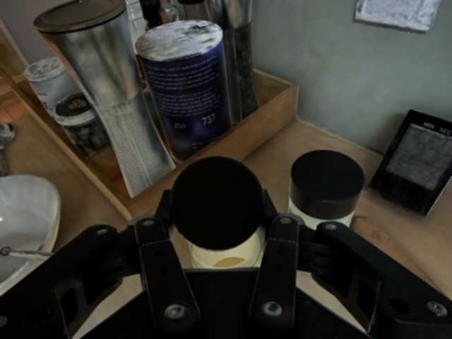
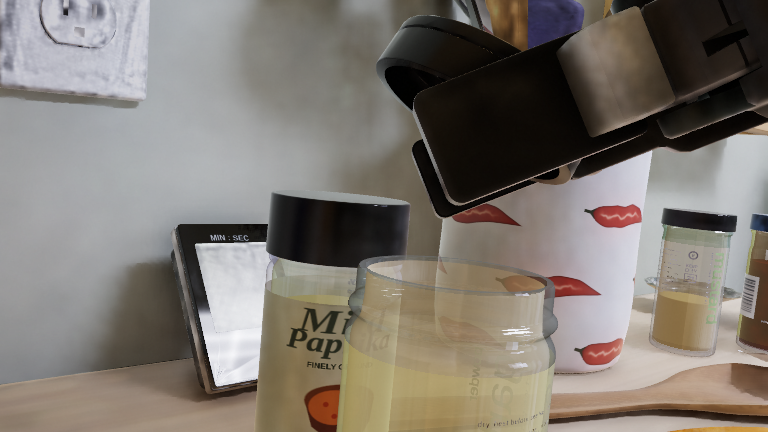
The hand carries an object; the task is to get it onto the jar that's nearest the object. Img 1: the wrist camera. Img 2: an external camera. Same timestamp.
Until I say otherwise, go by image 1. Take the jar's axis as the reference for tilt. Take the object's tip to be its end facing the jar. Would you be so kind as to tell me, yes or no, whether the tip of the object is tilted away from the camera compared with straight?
Yes
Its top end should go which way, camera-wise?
Away from the camera.
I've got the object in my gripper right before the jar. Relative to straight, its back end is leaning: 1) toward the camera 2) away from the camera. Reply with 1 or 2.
1
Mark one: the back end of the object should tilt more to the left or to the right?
left
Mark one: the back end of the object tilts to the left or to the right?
right
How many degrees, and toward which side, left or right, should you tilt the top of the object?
4.9 degrees, left
